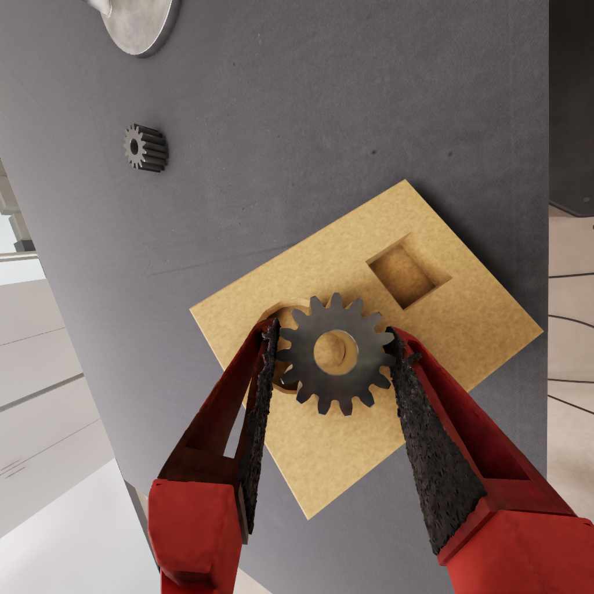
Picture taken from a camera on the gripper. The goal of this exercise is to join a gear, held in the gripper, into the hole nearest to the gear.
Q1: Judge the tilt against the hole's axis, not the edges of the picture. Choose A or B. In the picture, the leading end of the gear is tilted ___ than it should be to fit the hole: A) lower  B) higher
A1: B

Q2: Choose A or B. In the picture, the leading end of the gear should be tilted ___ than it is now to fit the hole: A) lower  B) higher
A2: A

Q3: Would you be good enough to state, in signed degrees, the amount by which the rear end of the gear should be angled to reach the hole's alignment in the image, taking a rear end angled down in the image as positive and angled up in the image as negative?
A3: -4°

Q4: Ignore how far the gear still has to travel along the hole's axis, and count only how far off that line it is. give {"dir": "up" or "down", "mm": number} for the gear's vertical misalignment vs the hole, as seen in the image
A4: {"dir": "down", "mm": 3.0}

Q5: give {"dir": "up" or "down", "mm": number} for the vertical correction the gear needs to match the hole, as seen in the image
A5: {"dir": "up", "mm": 3.0}

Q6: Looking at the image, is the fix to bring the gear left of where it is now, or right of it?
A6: The fix is to bring it left.

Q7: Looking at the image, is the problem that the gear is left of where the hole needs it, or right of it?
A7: It's right of it.

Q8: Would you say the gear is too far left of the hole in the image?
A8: No
